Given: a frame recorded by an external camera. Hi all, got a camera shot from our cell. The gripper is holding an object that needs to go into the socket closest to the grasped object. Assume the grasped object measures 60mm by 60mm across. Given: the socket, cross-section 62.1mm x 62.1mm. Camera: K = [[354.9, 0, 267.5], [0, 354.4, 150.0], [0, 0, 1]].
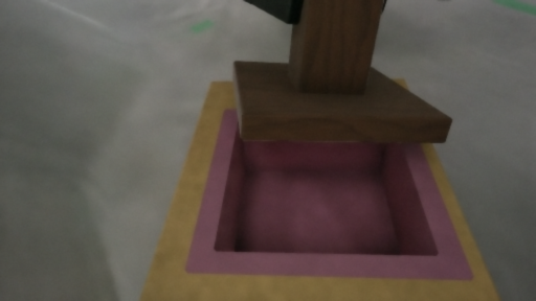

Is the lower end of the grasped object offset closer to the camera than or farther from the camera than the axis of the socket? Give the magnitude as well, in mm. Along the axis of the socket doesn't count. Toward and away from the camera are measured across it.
farther, 19.0 mm
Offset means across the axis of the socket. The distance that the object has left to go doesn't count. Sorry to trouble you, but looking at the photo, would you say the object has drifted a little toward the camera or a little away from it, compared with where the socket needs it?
away
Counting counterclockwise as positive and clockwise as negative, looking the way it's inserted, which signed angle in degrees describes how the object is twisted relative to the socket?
10°
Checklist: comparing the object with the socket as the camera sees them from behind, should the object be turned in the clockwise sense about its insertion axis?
Yes
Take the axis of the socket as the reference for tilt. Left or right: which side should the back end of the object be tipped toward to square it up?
Left
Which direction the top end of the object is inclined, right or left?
It is inclined to the right.
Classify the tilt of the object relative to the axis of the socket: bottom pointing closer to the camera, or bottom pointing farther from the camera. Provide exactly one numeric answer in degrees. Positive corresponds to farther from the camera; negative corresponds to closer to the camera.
-16
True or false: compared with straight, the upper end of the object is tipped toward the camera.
False
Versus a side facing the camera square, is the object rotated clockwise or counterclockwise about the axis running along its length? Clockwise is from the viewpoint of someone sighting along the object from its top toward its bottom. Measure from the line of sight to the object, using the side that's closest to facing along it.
counterclockwise
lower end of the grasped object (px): (320, 106)
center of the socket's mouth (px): (318, 173)
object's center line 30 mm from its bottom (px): (333, 16)
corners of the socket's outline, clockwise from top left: (238, 118), (392, 117), (439, 256), (213, 251)
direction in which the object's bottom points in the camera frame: [-0.07, 0.89, 0.45]
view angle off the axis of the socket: 44°
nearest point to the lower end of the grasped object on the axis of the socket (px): (320, 141)
